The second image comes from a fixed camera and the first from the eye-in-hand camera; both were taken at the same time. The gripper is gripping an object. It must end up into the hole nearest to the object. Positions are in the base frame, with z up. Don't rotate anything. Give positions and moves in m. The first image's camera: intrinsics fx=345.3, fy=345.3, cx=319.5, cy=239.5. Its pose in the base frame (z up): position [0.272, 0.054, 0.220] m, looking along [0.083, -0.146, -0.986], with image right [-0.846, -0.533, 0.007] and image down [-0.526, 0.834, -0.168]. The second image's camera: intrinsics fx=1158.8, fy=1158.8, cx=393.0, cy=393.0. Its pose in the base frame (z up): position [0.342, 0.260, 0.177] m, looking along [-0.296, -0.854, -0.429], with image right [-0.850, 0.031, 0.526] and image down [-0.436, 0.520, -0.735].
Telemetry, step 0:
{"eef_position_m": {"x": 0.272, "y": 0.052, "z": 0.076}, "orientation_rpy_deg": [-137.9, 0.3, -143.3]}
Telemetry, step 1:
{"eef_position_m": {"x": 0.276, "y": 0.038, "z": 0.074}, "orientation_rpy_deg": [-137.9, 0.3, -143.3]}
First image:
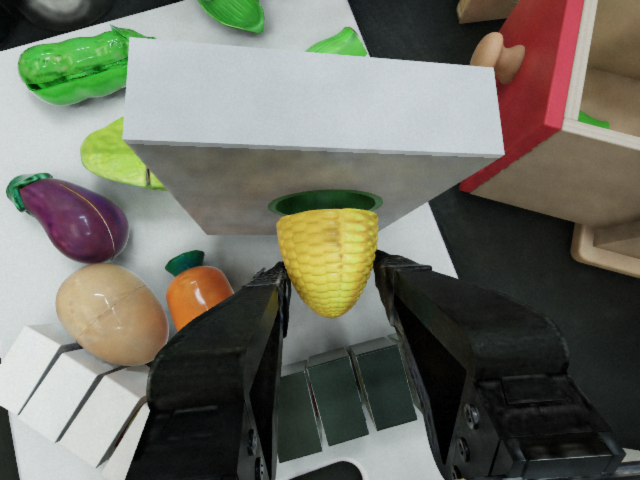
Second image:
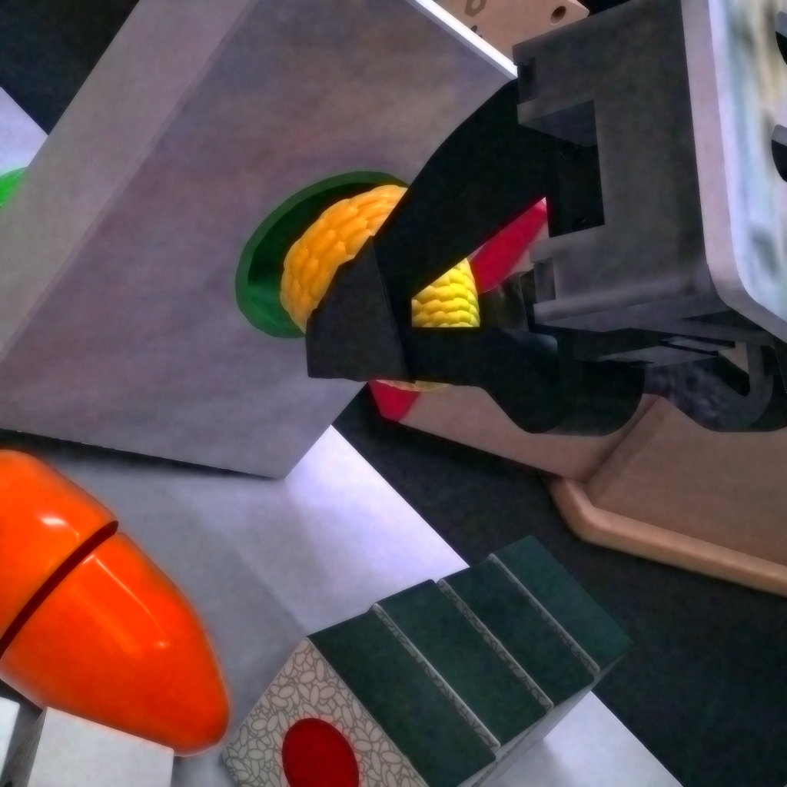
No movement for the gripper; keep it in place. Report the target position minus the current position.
{"x": 0.000, "y": 0.000, "z": 0.000}
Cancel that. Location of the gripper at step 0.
{"x": 0.272, "y": 0.052, "z": 0.076}
